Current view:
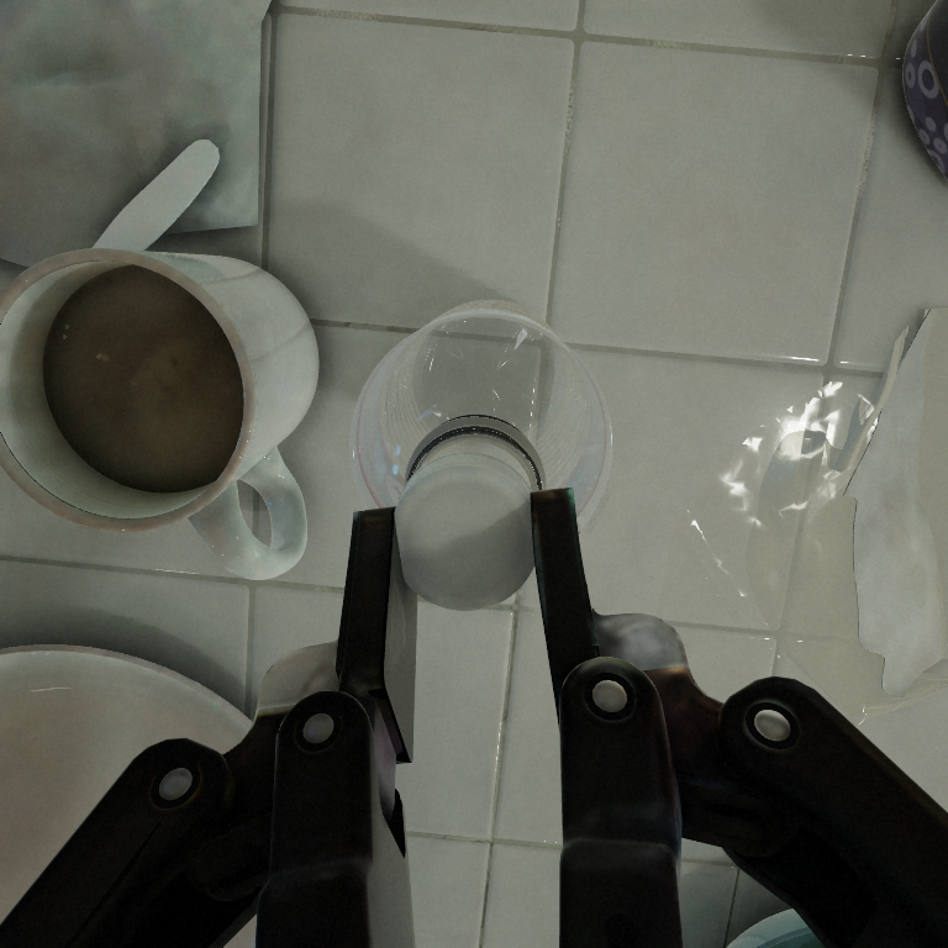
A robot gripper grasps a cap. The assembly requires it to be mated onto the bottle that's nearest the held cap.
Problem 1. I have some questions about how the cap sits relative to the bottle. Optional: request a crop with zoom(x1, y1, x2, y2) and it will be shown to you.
zoom(330, 370, 620, 660)
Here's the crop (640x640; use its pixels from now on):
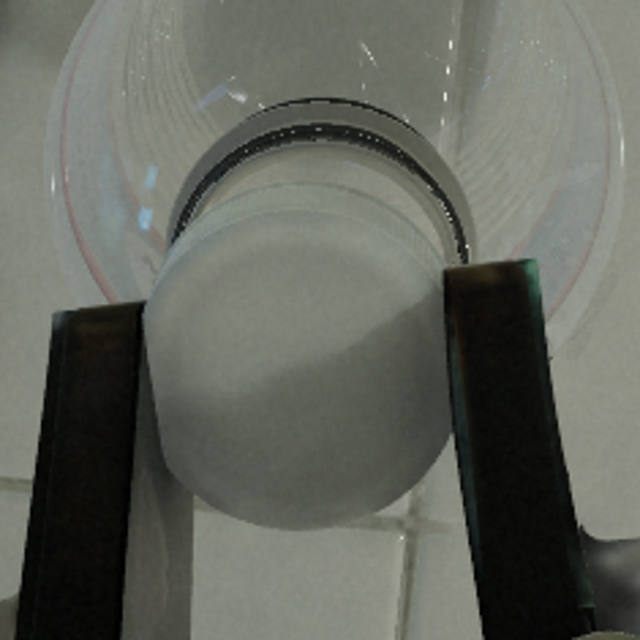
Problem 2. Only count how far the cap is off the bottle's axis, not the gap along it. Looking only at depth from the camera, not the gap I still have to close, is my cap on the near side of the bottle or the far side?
It's on the far side.
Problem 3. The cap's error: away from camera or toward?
Away from the camera.
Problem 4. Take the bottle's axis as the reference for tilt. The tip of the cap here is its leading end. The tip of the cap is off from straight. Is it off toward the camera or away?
away
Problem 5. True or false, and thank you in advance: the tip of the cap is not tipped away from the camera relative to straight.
False
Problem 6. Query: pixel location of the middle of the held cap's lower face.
(304, 334)
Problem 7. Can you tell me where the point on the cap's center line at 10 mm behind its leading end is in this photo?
(299, 366)
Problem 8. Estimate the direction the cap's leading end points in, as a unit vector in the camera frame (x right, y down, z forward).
[0.03, -0.19, 0.98]
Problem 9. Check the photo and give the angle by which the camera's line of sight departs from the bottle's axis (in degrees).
14.7
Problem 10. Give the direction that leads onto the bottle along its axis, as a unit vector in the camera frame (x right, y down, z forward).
[0.03, -0.22, 0.97]
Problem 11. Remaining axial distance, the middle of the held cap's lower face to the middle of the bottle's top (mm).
Unclear from nearly end-on: about 0 to 16 mm. A side view would settle it.
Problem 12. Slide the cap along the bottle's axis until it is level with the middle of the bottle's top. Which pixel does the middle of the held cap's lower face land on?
(306, 321)
